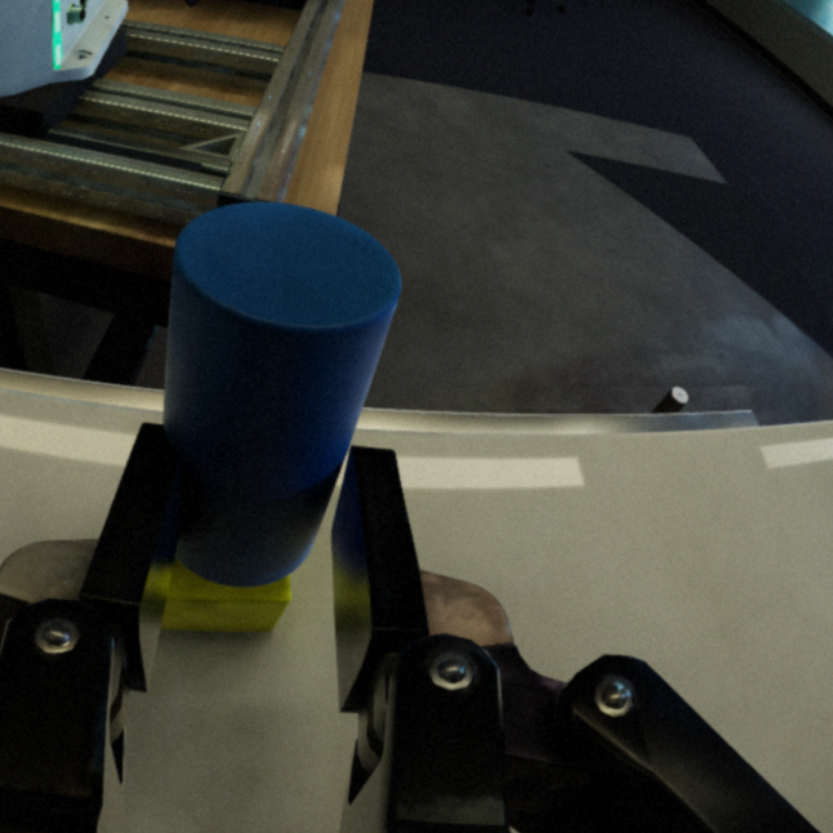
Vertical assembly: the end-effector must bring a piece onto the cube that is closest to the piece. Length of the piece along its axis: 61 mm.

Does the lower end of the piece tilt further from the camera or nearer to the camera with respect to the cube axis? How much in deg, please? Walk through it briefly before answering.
Lower end at [238, 520]
50 mm back along its center line: [281, 321]
If it were straight, that would be at [272, 367]
The difference has a component of 51.0 px further from the camera
At about 5.72 px/mm, that's 51.0 / 5.72 = 8.9 mm
Its top leans asin(8.9 / 50) = 10° that way, so its lower end points nearer to the camera
So: 10° nearer
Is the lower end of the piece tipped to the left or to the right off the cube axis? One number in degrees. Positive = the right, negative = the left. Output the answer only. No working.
0
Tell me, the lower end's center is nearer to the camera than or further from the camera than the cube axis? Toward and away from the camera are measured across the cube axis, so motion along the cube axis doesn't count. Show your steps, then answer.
Lower end at [238, 520], cube at [218, 534]
Gap along the axis ≈ 5.7 mm
Pushed straight on, it lands at [235, 531]
Its miss has a component of 6.5 px further from the camera
Scale that way ≈ 4.51 px/mm
Offset = 6.5 / 4.51 = 1.4 mm
So: Further
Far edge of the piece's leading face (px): [248, 462]
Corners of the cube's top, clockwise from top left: [151, 469], [285, 475], [293, 602], [142, 597]
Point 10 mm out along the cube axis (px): [221, 515]
